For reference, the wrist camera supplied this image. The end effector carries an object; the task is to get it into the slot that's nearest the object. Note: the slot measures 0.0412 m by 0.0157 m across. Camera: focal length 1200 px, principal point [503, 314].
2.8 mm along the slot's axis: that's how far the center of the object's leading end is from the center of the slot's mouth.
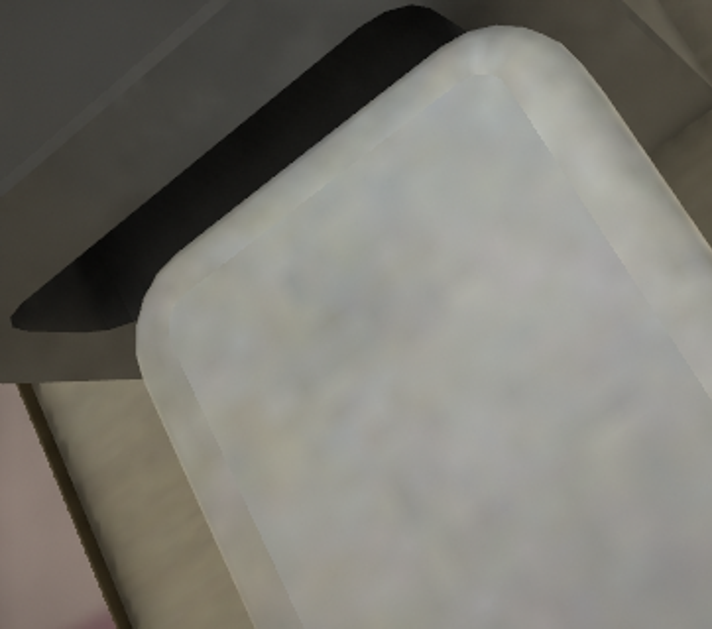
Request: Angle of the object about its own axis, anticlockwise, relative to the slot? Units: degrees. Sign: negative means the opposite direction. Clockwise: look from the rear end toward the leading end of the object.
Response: -5
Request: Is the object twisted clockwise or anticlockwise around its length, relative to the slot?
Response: clockwise
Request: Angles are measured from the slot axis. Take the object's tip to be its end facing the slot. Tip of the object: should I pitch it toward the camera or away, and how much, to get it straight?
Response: Toward, 7°
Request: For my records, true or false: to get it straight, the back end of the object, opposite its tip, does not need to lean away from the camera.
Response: False
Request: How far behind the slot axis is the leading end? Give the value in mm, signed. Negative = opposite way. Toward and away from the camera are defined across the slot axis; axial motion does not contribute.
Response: -2.2
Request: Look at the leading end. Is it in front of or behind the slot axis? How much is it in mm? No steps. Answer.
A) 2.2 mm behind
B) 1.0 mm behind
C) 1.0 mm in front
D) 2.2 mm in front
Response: D
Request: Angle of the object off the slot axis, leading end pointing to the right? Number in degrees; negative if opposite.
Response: 0
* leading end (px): [335, 164]
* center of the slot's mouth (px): [242, 187]
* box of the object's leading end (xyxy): [142, 12, 524, 294]
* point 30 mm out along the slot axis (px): [431, 535]
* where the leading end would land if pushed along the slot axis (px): [317, 134]
